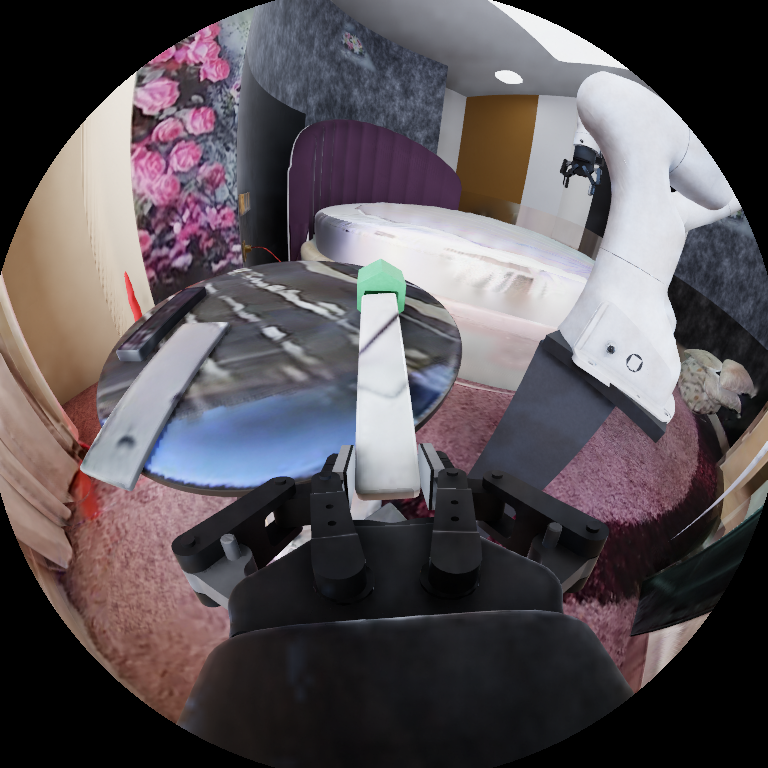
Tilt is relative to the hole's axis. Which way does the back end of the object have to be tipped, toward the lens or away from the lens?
Toward the lens
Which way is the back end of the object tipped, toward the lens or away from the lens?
Away from the lens
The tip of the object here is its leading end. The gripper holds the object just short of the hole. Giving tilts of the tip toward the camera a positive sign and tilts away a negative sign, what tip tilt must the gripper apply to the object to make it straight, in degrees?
-5°
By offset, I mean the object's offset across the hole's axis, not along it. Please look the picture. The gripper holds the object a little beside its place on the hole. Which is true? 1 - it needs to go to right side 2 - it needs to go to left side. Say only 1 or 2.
1
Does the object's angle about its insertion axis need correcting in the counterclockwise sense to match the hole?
No.
